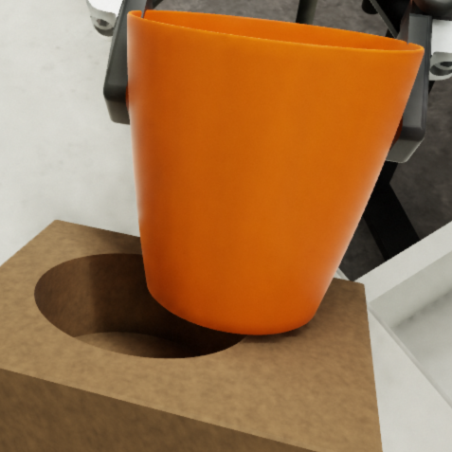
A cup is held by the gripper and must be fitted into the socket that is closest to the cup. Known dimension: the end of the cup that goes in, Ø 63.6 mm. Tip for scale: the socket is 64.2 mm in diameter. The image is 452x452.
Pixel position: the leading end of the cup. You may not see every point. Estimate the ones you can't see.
[229, 293]
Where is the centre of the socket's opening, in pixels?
[144, 298]
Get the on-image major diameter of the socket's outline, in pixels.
222 px
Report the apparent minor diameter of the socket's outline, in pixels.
101 px
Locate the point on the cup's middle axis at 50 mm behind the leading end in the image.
[255, 132]
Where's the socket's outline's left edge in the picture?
[38, 280]
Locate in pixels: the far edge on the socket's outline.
[156, 256]
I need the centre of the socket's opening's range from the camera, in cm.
21.0 cm
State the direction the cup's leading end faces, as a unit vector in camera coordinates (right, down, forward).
[-0.10, 0.96, 0.28]
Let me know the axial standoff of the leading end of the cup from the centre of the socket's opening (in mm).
2 mm
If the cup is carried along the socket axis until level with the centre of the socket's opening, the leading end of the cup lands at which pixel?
[228, 299]
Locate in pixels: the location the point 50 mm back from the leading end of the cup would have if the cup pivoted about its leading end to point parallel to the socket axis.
[256, 132]
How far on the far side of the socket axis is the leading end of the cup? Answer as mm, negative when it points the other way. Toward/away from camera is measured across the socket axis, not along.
9
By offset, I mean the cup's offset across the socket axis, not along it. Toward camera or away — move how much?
9 mm toward the camera.
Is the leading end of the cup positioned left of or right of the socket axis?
Right
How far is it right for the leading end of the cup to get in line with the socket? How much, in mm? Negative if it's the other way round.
-25
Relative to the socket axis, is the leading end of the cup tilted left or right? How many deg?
Right, 1 deg
